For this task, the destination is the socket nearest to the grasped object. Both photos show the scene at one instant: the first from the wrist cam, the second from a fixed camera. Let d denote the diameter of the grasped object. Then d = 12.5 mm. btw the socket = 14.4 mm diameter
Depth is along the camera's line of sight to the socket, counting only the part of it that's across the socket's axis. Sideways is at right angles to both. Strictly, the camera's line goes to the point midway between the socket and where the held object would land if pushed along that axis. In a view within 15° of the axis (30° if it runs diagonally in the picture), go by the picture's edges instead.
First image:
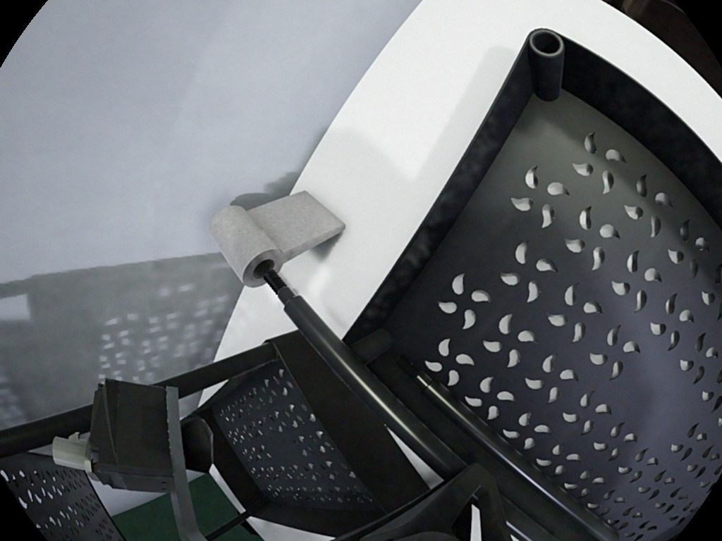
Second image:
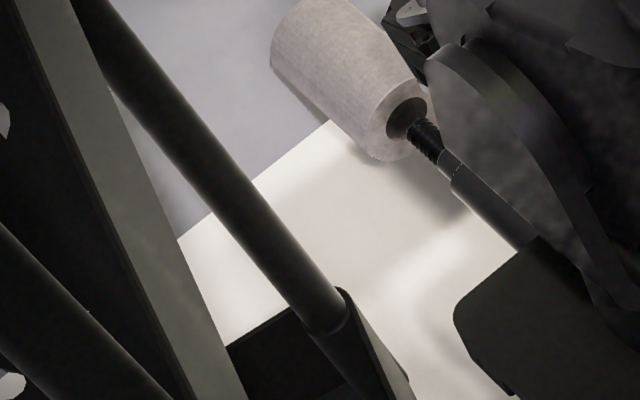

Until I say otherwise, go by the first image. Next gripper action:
It's lined up and straight, so guide it straight in.
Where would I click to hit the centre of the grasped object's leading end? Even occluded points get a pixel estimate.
[267, 272]
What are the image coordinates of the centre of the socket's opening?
[263, 269]
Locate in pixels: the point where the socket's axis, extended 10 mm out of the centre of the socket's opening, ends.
[273, 280]
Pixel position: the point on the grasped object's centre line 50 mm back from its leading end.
[322, 338]
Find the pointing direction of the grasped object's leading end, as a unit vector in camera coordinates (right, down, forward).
[-0.67, -0.65, 0.36]
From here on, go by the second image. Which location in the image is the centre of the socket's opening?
[406, 119]
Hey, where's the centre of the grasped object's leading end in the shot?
[413, 125]
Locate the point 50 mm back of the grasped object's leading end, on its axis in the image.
[524, 226]
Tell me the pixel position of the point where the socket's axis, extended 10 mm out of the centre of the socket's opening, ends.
[428, 138]
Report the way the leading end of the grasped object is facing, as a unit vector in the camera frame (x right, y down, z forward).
[-0.57, -0.56, 0.61]
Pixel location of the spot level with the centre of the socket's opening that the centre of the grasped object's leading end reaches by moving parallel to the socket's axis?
[407, 120]
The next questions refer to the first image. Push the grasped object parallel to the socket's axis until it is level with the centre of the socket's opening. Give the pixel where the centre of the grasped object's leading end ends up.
[264, 269]
